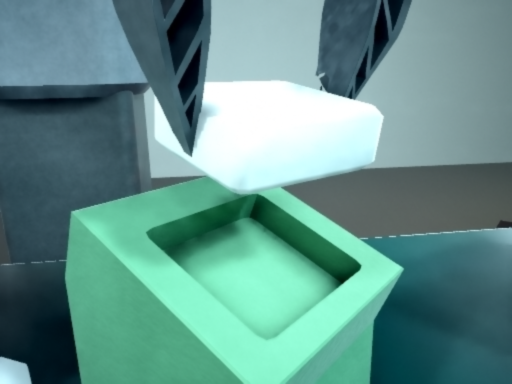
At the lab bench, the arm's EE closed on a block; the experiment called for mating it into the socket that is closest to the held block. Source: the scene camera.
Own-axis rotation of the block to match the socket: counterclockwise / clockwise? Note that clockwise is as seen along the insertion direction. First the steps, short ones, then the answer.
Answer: Across its leading end, its midline runs from (191, 168) to (319, 147)
Matched to the socket, that would run from (204, 174) to (306, 143)
So it's rolled about 14° clockwise
Final answer: Counterclockwise

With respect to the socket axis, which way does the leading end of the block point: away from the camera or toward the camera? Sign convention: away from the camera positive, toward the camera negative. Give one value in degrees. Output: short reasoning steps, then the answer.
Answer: If it were straight, the block would be seen about 67° from end-on
It's seen about 72° from end-on
Its tail end leans 72 - 67 = 5° away from the camera, so its leading end points toward the camera
Final answer: -5

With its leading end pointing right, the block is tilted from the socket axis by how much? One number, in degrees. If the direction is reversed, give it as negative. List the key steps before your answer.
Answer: Leading end at (262, 156)
20 mm back along its center line: (268, 98)
If it were straight, that would be at (280, 102)
The difference has a component of 12.9 px left
At about 3.1 px/mm, that's 12.9 / 3.1 = 4.2 mm
Its tail end leans asin(4.2 / 20) = 12° that way, so its leading end points right
Final answer: 12

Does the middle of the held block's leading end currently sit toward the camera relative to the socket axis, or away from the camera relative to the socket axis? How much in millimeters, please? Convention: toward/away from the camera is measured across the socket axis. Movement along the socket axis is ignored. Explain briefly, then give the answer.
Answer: Leading end at (262, 156), socket at (260, 250)
Gap along the axis ≈ 28.6 mm
Pushed straight in, it lands at (240, 223)
Its miss has a component of 18.0 px away from the camera
Scale that way ≈ 1.55 px/mm
Offset = 18.0 / 1.55 = 11.6 mm
Final answer: Away, 11.6 mm

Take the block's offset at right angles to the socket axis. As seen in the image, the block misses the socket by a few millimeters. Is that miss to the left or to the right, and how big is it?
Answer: To the left, 10.0 mm

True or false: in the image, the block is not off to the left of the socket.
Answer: False
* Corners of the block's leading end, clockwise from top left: (155, 144), (277, 130), (371, 169), (237, 198)
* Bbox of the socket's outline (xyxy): [141, 192, 365, 344]
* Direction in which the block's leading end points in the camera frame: [-0.09, 0.92, 0.39]
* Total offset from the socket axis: 15.4 mm
